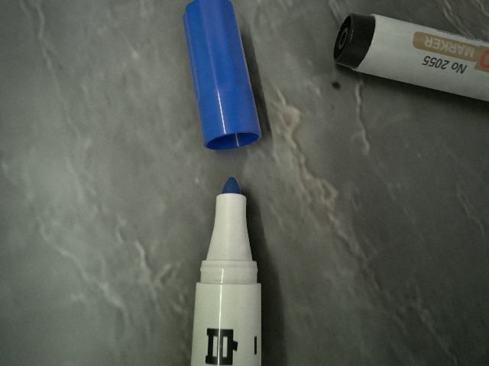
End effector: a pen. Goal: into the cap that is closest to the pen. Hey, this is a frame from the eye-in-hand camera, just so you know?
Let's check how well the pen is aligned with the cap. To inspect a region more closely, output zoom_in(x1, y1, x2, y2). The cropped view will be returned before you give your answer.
zoom_in(150, 80, 360, 290)
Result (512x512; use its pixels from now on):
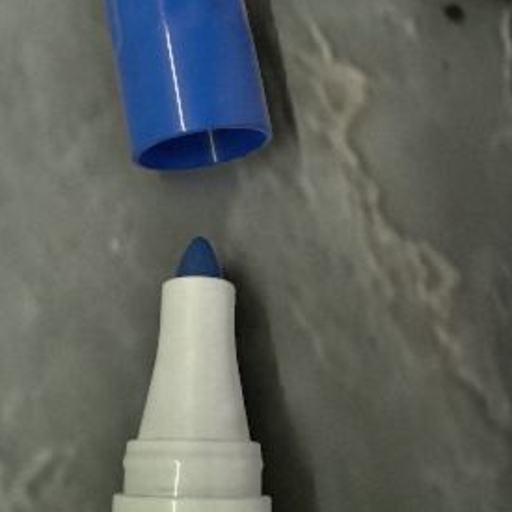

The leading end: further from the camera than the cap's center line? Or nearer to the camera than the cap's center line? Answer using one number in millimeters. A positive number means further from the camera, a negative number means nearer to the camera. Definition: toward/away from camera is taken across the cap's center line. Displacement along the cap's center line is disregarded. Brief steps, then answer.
Leading end at (200, 237), cap at (202, 150)
Gap along the axis ≈ 8.5 mm
Pushed straight in, it lands at (184, 153)
Its miss has a component of 0.1 px nearer to the camera
Scale that way ≈ 2.7 px/mm
Offset = 0.1 / 2.7 = 0.0 mm
Answer: 0.0

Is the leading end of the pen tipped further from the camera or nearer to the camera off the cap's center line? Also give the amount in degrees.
11° further

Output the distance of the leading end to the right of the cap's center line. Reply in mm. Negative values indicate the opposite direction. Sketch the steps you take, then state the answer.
Leading end at (200, 237), cap at (202, 150)
Gap along the axis ≈ 8.5 mm
Pushed straight in, it lands at (184, 153)
Its miss has a component of 18.1 px to the left
Scale that way ≈ 10.15 px/mm
Offset = 18.1 / 10.15 = 1.8 mm
Answer: -1.8
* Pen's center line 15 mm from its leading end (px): (195, 393)
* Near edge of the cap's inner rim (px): (200, 132)
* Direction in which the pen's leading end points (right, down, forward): [0.02, -0.95, 0.30]
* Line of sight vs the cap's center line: 75°
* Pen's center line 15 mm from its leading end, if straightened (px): (228, 391)
